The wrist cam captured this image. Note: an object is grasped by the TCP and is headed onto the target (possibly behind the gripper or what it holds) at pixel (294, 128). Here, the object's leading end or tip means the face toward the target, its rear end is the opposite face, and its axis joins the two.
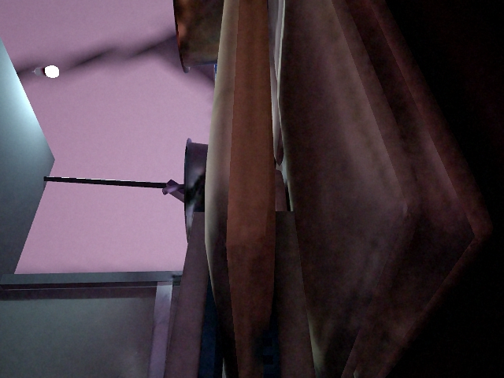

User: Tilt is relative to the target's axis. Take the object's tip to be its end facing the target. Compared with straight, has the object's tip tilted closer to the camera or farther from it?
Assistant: Closer to the camera.

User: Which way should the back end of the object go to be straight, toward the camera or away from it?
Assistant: Toward the camera, by 3.4°.

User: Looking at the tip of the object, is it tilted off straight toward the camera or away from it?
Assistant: Toward

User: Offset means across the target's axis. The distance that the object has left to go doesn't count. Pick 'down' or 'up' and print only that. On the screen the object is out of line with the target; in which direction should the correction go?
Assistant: up

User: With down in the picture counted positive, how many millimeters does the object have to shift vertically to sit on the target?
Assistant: -1 mm
